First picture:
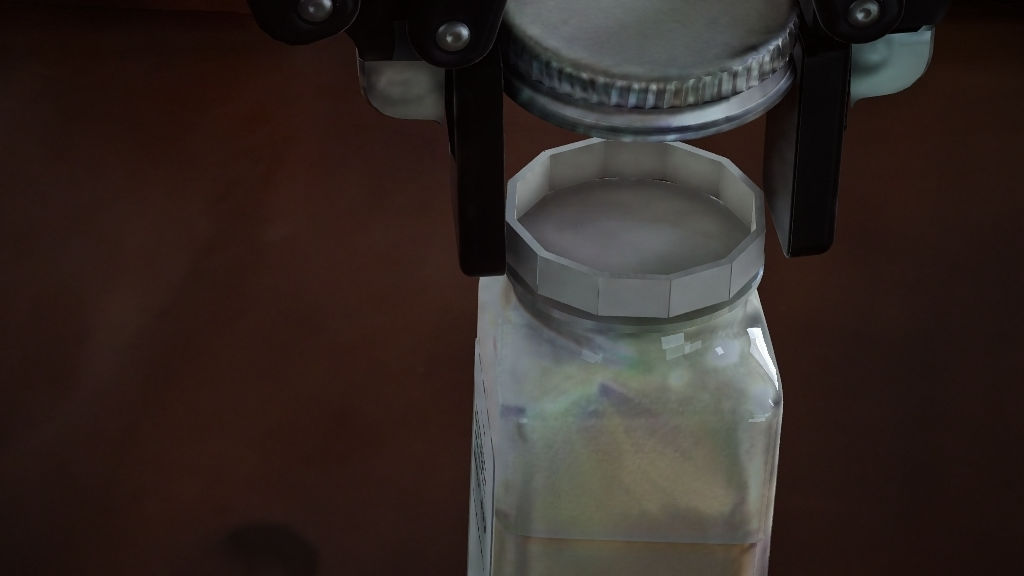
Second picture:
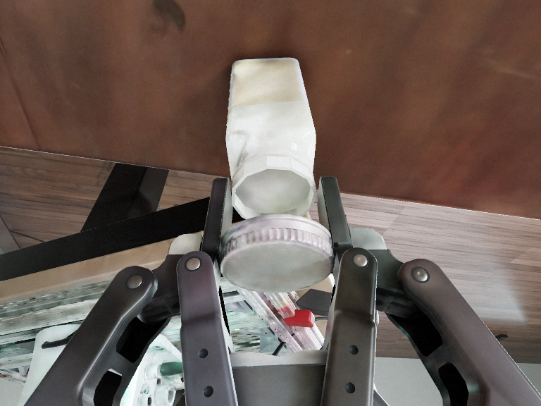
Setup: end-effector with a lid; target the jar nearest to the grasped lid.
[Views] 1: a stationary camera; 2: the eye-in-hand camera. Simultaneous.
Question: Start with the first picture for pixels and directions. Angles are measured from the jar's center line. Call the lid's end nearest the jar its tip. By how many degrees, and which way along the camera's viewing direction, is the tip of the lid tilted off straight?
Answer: 4° away from the camera
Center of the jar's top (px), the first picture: (635,205)
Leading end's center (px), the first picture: (641,51)
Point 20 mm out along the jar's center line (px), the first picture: (641,87)
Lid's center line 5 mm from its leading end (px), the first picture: (643,21)
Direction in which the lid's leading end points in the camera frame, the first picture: [-0.02, 0.77, 0.63]
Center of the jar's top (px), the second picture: (273,198)
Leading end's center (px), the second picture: (275,247)
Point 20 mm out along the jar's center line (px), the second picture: (276,234)
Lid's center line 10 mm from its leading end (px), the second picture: (277,270)
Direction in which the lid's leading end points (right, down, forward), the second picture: [-0.03, -0.78, 0.63]
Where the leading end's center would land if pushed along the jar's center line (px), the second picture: (273,199)
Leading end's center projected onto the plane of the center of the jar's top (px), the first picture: (633,205)
